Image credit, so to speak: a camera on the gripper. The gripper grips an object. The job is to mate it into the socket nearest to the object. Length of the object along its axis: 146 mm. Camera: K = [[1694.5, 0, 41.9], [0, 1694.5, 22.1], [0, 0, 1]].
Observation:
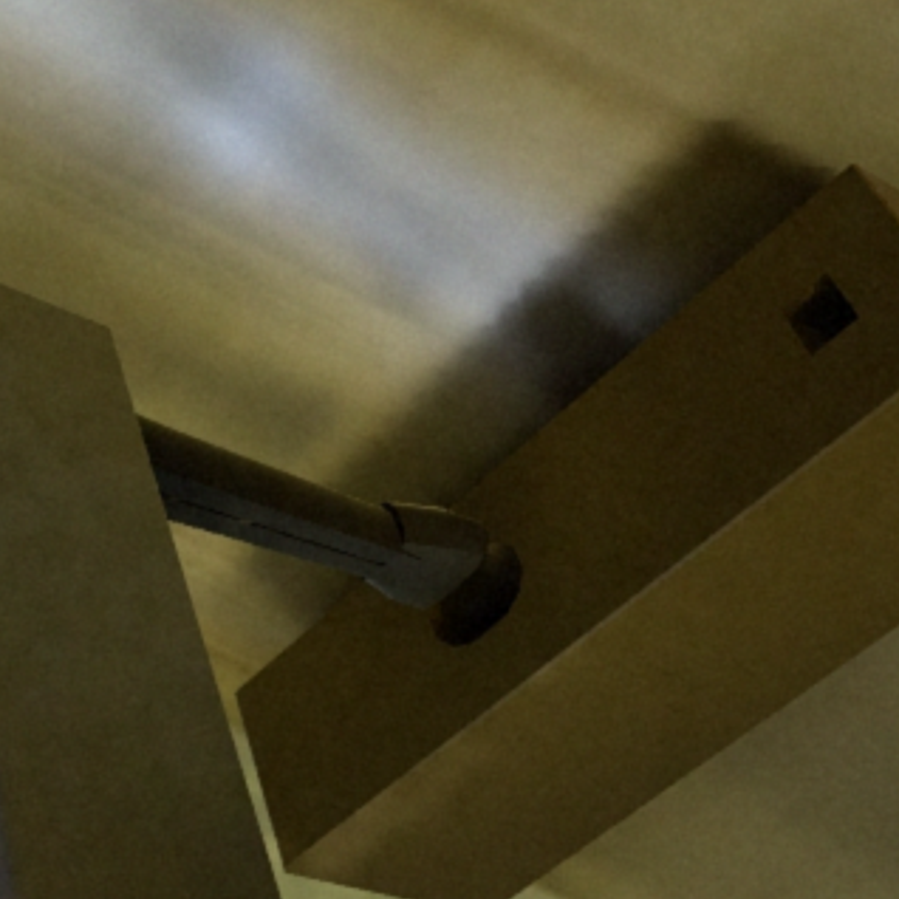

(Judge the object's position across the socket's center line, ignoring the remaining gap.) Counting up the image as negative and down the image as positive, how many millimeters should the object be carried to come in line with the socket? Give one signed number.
+2 mm
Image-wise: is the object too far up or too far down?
Too far up
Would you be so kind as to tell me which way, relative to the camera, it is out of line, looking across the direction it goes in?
Toward the camera
